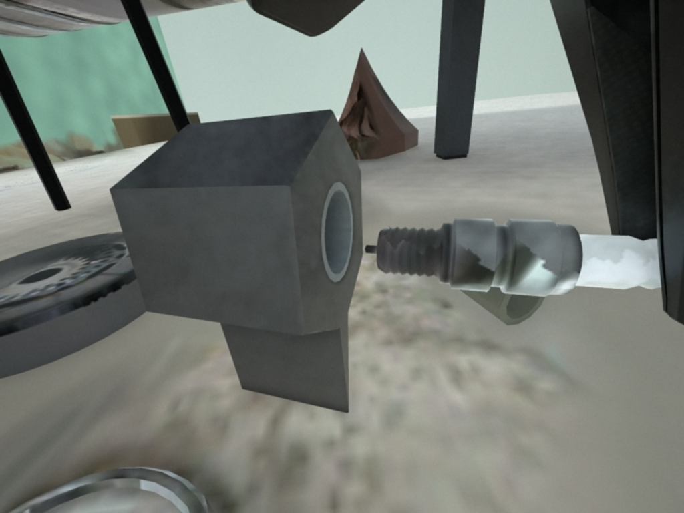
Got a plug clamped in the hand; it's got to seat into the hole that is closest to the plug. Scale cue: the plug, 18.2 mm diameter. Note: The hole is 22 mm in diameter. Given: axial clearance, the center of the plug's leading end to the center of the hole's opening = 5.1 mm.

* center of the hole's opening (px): [339, 232]
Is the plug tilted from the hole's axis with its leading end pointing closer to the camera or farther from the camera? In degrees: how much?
0°
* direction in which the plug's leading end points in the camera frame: [-0.95, -0.06, 0.30]
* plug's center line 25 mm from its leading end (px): [457, 254]
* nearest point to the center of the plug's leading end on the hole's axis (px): [358, 233]
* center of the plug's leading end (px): [364, 249]
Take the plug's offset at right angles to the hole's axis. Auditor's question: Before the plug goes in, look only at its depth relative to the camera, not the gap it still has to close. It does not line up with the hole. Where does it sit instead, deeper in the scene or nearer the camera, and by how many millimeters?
Deeper in the scene, 8 mm
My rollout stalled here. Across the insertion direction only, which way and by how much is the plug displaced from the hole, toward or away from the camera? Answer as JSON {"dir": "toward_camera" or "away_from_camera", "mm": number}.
{"dir": "away_from_camera", "mm": 8}
